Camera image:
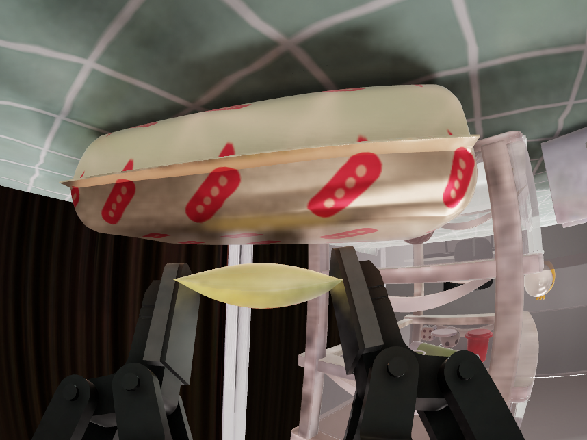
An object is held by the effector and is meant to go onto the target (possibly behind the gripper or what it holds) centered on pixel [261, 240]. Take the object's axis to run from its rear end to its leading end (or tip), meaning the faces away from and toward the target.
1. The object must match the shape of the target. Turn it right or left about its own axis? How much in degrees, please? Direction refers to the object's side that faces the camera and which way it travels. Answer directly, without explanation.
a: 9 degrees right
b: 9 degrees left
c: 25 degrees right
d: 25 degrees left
b
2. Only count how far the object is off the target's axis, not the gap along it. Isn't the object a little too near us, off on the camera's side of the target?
Yes
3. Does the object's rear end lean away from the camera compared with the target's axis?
No
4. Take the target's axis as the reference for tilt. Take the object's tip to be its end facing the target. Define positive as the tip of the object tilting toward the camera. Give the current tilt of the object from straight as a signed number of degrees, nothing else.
-8
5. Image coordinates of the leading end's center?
(261, 264)
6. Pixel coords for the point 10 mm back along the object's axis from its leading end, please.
(261, 293)
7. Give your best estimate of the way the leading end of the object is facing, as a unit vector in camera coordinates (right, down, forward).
[0.04, -0.93, 0.37]
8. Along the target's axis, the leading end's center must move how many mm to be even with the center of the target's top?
10.0 mm
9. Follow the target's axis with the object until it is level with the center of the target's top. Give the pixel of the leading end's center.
(262, 235)
